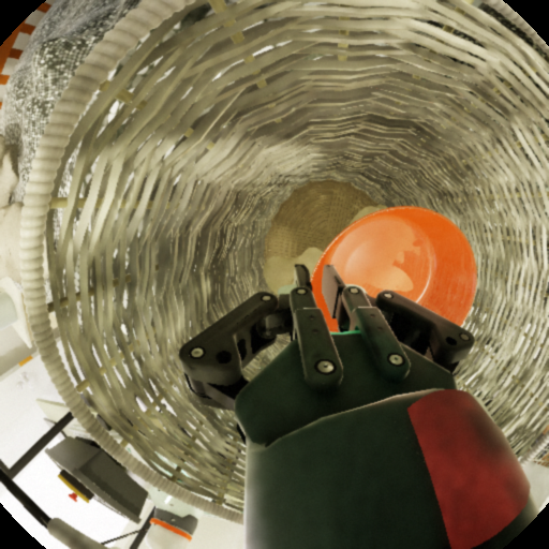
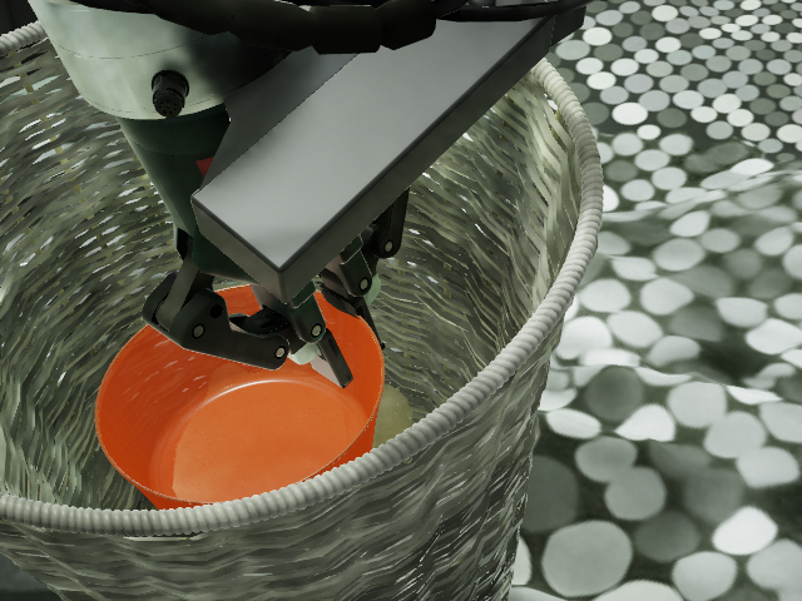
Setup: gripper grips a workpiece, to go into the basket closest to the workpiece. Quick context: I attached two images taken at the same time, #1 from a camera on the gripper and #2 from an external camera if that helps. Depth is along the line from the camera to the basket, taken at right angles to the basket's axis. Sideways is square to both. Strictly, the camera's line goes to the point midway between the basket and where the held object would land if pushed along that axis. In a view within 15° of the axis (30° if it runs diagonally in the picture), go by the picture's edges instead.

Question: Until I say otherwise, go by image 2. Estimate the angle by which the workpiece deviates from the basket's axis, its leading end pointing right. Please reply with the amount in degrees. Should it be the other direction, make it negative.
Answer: 6
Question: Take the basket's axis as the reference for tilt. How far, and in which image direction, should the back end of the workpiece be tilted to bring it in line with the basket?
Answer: 6° to the right
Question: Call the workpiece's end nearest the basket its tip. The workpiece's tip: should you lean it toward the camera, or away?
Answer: away
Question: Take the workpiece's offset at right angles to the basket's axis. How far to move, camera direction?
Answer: 21.1 mm away from the camera.
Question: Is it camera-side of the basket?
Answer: Yes.
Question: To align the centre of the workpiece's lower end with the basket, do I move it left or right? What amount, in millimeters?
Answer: Right, 5.3 mm
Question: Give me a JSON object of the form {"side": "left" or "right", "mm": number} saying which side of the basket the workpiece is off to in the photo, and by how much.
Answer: {"side": "left", "mm": 5.3}
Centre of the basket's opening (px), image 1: [357, 286]
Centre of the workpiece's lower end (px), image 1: [381, 274]
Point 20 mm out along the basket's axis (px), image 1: [360, 294]
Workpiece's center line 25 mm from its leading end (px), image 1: [390, 288]
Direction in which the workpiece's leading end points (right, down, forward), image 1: [0.13, -0.38, 0.92]
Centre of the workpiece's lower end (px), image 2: [262, 458]
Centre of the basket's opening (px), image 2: [271, 430]
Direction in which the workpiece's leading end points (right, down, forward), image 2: [0.12, 0.71, 0.69]
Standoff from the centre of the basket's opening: 8.2 mm
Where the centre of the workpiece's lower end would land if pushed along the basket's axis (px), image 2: [263, 469]
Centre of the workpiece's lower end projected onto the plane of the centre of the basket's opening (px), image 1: [379, 271]
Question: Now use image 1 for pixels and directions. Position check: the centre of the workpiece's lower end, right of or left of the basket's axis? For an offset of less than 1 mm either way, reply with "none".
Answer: Right
